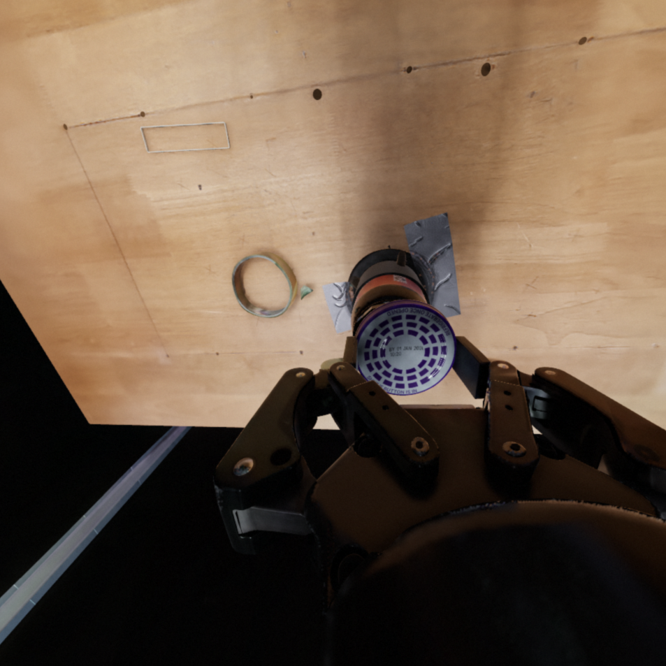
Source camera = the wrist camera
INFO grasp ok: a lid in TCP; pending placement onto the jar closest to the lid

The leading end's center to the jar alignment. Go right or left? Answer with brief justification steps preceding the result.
Leading end at (403, 347), jar at (391, 341)
Gap along the axis ≈ 20.4 mm
Pushed straight on, it lands at (401, 333)
Its miss has a component of 10.9 px right
Scale that way ≈ 1.34 px/mm
Offset = 10.9 / 1.34 = 8.1 mm
So: left
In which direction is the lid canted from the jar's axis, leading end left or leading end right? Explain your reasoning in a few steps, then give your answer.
Leading end at (403, 347)
10 mm back along its center line: (405, 354)
If it were straight, that would be at (404, 355)
The difference has a component of 1.6 px right
At about 1.6 px/mm, that's 1.6 / 1.6 = 1.0 mm
Its rear end leans asin(1.0 / 10) = 6° that way, so its leading end points left
So: left
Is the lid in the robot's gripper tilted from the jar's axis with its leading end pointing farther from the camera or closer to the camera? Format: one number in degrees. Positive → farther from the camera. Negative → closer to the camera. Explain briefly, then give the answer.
Leading end at (403, 347)
10 mm back along its center line: (405, 354)
If it were straight, that would be at (404, 355)
The difference has a component of 0.4 px closer to the camera
At about 1.37 px/mm, that's 0.4 / 1.37 = 0.3 mm
Its rear end leans asin(0.3 / 10) = 2° that way, so its leading end points farther from the camera
So: 2
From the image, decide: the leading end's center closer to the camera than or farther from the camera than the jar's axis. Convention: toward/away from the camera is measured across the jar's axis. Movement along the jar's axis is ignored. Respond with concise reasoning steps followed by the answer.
Leading end at (403, 347), jar at (391, 341)
Gap along the axis ≈ 20.4 mm
Pushed straight on, it lands at (401, 333)
Its miss has a component of 7.3 px closer to the camera
Scale that way ≈ 1.18 px/mm
Offset = 7.3 / 1.18 = 6.2 mm
So: closer
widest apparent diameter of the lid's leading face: 101 px
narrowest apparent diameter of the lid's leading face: 89 px
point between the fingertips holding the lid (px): (401, 345)
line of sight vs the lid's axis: 29 degrees
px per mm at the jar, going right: 1.3
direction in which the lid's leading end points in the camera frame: [0.01, -0.33, 0.95]
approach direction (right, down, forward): [0.11, -0.36, 0.93]
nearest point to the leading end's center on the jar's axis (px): (391, 356)
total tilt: 6 degrees
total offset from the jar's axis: 10.2 mm
